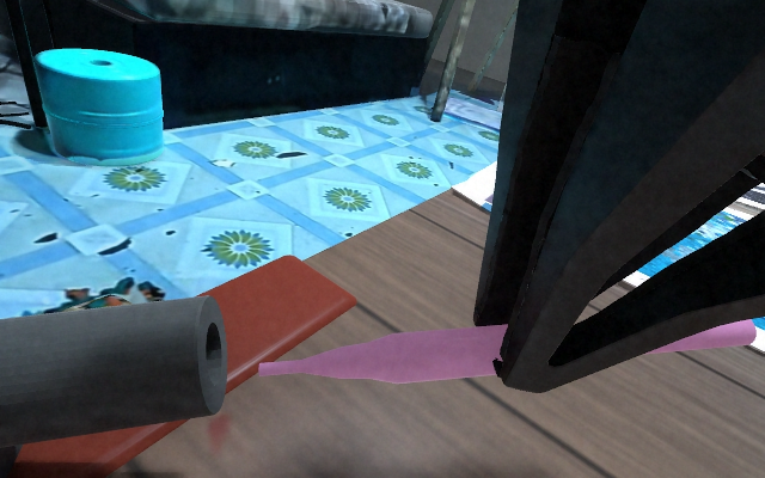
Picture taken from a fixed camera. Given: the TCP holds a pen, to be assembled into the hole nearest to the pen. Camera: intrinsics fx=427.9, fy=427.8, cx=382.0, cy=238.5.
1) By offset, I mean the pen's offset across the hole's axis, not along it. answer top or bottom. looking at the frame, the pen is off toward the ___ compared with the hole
bottom

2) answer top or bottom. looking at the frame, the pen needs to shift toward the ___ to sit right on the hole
top

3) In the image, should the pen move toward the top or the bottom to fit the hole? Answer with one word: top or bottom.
top

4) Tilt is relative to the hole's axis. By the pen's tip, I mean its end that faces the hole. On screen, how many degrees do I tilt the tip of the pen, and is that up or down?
3°, down

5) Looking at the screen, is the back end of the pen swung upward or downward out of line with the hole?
downward

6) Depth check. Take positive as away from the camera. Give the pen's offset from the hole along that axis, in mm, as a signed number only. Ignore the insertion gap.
+2.2

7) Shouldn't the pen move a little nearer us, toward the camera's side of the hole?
Yes

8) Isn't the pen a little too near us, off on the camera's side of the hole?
No
